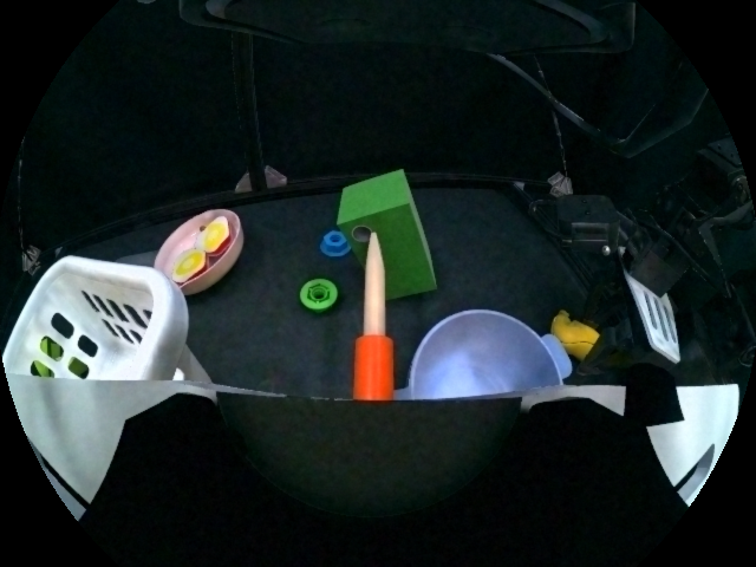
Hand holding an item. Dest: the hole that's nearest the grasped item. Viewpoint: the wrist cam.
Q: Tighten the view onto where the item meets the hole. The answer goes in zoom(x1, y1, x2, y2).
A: zoom(330, 190, 450, 310)
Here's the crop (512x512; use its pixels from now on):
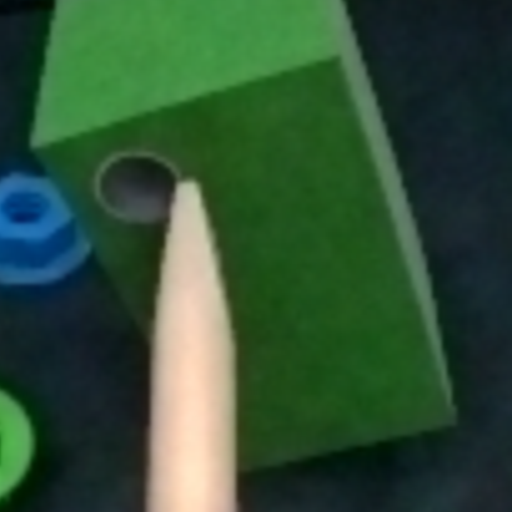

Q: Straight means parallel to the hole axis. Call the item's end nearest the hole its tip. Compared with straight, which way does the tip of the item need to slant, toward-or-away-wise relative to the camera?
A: Away from the camera

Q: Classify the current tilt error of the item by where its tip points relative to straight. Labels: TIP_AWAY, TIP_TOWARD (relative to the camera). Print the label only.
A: TIP_TOWARD

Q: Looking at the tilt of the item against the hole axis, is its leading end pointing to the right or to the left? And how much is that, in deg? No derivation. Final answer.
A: Right, 1°

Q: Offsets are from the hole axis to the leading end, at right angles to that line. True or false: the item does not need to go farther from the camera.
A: False

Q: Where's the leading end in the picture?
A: (196, 206)

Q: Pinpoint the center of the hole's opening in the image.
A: (139, 187)

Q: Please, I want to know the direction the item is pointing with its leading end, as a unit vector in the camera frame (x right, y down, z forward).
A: [0.01, -0.83, 0.55]

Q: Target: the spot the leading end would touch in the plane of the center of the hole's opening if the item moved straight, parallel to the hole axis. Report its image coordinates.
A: (195, 180)

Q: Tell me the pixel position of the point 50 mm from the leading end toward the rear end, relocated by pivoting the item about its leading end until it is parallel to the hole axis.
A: (196, 454)
